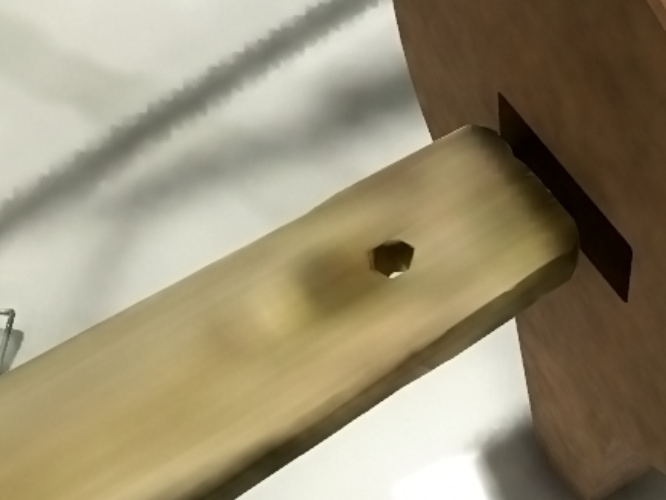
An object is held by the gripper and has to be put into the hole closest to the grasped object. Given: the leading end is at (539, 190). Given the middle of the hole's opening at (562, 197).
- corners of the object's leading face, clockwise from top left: (491, 115), (588, 233), (587, 266), (494, 151)
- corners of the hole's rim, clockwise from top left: (497, 88), (633, 248), (627, 306), (500, 152)
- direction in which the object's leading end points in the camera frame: [0.85, -0.50, 0.17]
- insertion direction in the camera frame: [0.85, -0.49, 0.20]
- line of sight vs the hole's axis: 70°
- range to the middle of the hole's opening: 13.7 cm
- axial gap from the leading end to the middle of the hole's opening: 2 mm
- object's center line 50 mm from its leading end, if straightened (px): (142, 402)
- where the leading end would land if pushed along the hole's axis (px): (552, 183)
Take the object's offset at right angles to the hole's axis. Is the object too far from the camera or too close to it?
Too far from the camera, by 1 mm.
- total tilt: 2°
